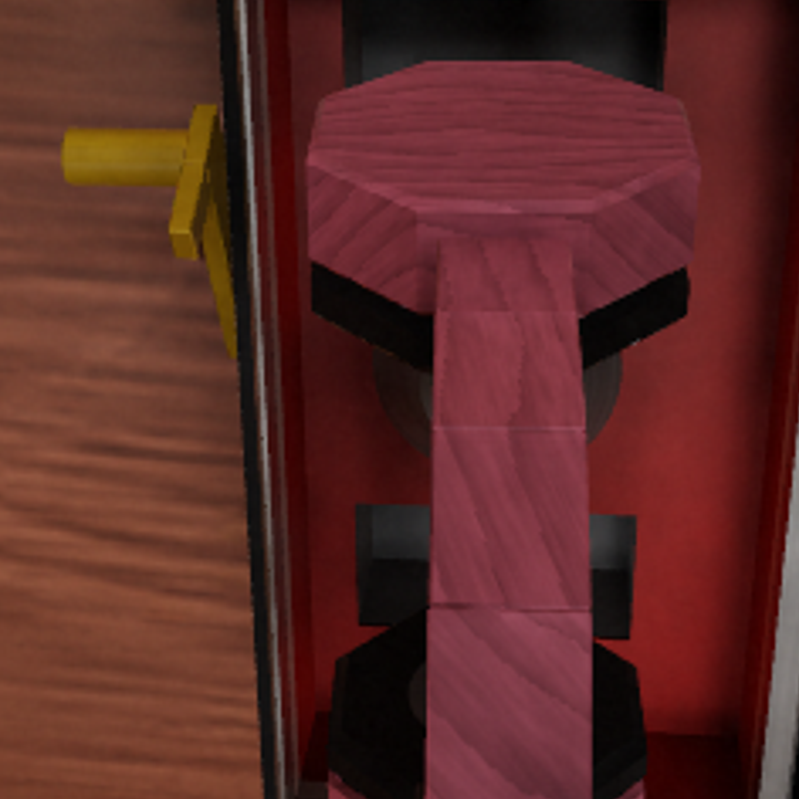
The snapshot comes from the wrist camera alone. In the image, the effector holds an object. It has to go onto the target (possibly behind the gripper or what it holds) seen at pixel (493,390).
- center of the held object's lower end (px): (489, 419)
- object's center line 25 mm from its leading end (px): (491, 520)
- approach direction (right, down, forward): [0.13, -0.45, 0.89]
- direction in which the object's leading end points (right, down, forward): [0.06, -0.51, 0.86]
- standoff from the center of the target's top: 12.3 mm
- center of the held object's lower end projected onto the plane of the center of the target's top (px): (494, 380)
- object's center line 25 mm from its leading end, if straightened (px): (478, 509)
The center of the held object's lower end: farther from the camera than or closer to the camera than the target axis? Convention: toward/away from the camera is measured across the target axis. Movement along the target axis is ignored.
closer
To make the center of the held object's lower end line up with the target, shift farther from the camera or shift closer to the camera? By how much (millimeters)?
1.7 mm farther
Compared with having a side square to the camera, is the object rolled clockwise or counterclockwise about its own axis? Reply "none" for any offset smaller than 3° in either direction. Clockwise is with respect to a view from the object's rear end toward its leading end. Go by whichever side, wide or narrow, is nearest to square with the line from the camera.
none
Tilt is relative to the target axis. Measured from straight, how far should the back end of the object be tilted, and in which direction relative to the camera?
3.3°, toward the camera
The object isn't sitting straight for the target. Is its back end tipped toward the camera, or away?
Away
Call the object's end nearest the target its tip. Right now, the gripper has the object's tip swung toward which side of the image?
Left
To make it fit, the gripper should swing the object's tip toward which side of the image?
Right
